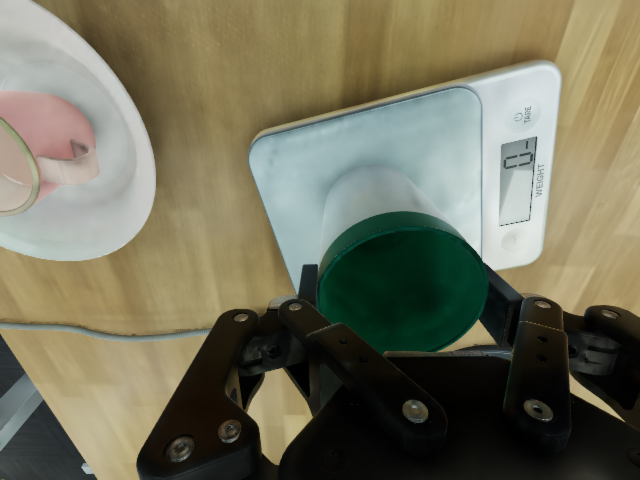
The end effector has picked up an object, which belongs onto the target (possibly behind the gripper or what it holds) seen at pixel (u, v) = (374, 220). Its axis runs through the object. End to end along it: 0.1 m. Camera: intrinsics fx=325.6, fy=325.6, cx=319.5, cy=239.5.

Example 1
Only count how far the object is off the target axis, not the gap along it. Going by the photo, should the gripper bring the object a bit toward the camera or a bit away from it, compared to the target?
A bit away from the camera, 9.9 mm.
